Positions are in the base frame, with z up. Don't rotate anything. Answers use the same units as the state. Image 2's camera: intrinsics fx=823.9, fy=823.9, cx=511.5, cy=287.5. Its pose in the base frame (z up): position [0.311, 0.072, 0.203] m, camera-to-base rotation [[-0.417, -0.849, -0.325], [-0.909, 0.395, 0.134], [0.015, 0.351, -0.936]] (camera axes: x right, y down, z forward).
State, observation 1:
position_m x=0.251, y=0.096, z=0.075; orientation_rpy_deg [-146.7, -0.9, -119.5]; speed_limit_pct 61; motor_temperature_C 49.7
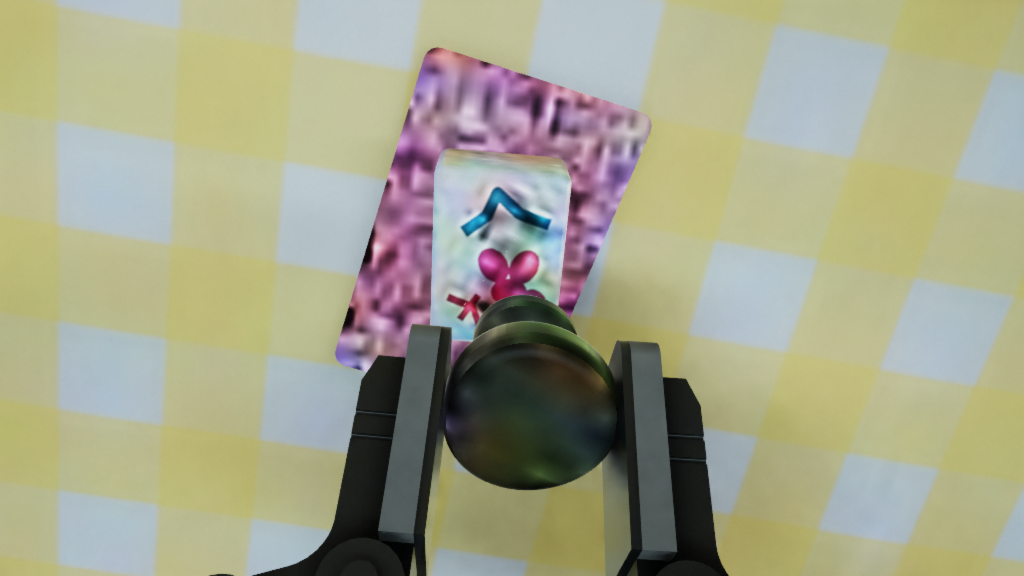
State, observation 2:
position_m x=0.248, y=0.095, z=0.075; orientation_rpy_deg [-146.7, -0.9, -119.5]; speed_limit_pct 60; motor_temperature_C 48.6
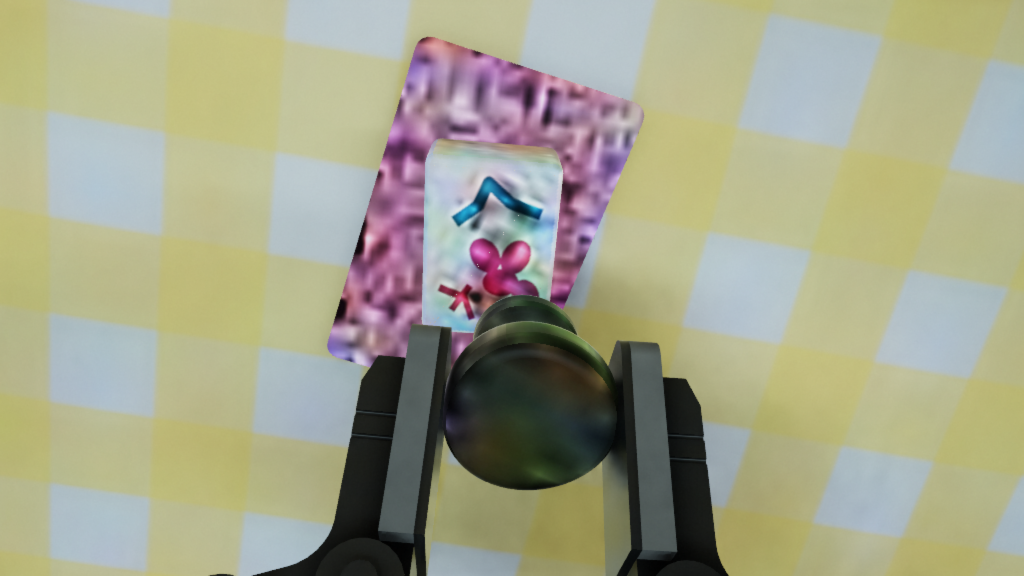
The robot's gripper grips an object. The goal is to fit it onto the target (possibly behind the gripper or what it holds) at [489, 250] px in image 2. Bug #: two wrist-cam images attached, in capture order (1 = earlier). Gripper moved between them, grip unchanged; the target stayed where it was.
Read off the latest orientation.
[-146.7, -0.9, -119.5]
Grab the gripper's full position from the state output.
x=0.248, y=0.095, z=0.075
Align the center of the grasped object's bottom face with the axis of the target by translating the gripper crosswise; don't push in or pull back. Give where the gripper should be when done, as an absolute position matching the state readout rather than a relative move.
x=0.259, y=0.098, z=0.075
